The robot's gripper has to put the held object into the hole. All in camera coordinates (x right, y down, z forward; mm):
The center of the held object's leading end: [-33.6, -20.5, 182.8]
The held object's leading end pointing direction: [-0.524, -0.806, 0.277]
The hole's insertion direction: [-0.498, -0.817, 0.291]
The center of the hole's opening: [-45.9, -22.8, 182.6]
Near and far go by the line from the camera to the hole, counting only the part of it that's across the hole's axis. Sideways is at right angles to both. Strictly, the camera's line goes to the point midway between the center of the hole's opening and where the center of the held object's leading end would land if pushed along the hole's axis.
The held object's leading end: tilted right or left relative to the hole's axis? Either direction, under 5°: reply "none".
none
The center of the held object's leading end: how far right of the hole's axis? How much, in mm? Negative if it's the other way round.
+10
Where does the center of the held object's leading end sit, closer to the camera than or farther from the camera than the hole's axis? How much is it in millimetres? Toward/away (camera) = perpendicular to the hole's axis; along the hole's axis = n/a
1 mm farther
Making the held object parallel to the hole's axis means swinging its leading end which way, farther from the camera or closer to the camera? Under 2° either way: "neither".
neither
